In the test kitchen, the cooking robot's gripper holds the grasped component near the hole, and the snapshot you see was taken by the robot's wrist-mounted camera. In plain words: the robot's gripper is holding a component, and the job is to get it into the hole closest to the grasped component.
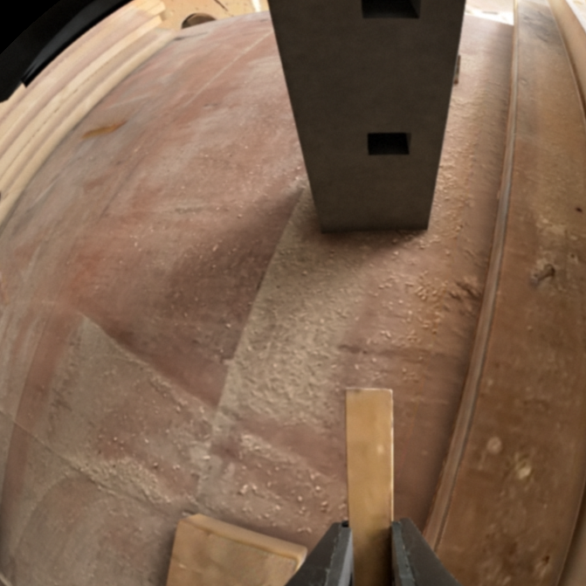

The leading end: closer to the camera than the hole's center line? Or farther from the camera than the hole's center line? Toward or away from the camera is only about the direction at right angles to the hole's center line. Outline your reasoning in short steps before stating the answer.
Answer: Leading end at (368, 388), hole at (389, 144)
Gap along the axis ≈ 104.2 mm
Pushed straight in, it lands at (360, 139)
Its miss has a component of 6.3 px closer to the camera
Scale that way ≈ 1.81 px/mm
Offset = 6.3 / 1.81 = 3.5 mm
Answer: closer
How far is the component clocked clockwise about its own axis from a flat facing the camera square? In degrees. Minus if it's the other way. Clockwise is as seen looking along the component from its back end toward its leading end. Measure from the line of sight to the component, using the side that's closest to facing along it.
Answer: -1
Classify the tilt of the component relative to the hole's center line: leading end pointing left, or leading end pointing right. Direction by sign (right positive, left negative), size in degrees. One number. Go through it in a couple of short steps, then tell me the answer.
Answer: Leading end at (368, 388)
50 mm back along its center line: (372, 569)
If it were straight, that would be at (375, 575)
The difference has a component of 3.3 px left
At about 3.7 px/mm, that's 3.3 / 3.7 = 0.9 mm
Its back end leans asin(0.9 / 50) = 1° that way, so its leading end points right
Answer: +1
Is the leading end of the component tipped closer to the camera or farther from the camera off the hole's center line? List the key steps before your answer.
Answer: Leading end at (368, 388)
50 mm back along its center line: (372, 569)
If it were straight, that would be at (375, 575)
The difference has a component of 5.5 px farther from the camera
At about 1.04 px/mm, that's 5.5 / 1.04 = 5.3 mm
Its back end leans asin(5.3 / 50) = 6° that way, so its leading end points closer to the camera
Answer: closer
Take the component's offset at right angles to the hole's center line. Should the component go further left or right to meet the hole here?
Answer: right
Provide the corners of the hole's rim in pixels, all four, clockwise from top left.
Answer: (367, 133), (411, 132), (409, 154), (368, 155)
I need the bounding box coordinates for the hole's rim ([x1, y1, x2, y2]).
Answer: [367, 132, 411, 155]
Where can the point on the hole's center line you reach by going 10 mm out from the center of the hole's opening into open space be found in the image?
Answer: (390, 158)
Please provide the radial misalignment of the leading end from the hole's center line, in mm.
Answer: 11.9
